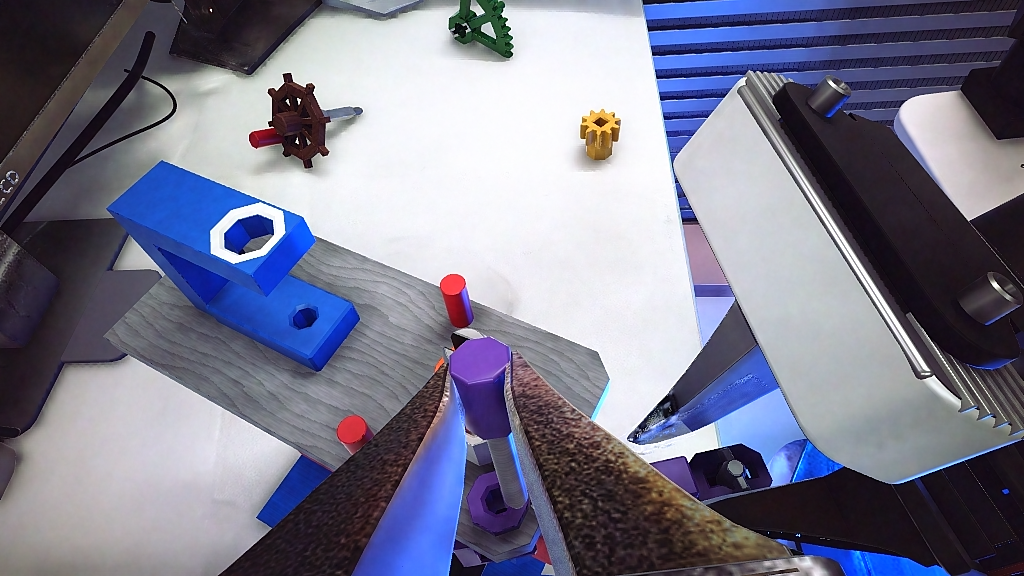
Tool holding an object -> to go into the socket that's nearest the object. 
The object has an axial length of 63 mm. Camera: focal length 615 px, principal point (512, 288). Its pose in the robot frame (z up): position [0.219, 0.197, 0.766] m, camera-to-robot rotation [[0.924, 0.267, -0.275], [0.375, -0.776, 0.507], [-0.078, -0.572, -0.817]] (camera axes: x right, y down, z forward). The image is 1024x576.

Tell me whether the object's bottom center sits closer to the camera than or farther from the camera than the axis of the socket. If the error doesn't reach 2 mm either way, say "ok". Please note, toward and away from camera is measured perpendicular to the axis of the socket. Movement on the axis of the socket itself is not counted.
Closer
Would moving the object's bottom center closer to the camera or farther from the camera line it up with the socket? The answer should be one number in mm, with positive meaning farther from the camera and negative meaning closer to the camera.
+4.7
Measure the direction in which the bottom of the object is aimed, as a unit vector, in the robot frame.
[0.15, -0.19, -0.97]
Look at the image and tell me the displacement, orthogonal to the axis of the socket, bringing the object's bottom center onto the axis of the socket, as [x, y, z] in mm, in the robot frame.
[-7.2, 0.3, 0.0]
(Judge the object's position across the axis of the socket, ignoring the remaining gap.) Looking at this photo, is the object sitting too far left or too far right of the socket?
It's sitting too far right.
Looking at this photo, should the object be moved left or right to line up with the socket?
It should be moved left.
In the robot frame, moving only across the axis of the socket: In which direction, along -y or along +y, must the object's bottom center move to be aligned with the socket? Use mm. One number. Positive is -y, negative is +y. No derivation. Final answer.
-0.3
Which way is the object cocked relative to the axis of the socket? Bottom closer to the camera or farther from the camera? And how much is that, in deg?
Closer, 14°
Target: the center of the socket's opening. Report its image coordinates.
(497, 499)
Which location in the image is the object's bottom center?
(517, 502)
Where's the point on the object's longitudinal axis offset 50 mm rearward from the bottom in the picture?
(488, 394)
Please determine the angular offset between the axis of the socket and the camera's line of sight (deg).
17°
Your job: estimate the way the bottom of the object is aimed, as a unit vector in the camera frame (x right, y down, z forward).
[0.14, 0.74, 0.66]
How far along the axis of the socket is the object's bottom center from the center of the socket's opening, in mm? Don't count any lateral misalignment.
6.9 mm
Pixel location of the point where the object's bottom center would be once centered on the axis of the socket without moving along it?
(495, 492)
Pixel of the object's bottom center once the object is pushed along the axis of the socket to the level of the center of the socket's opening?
(519, 509)
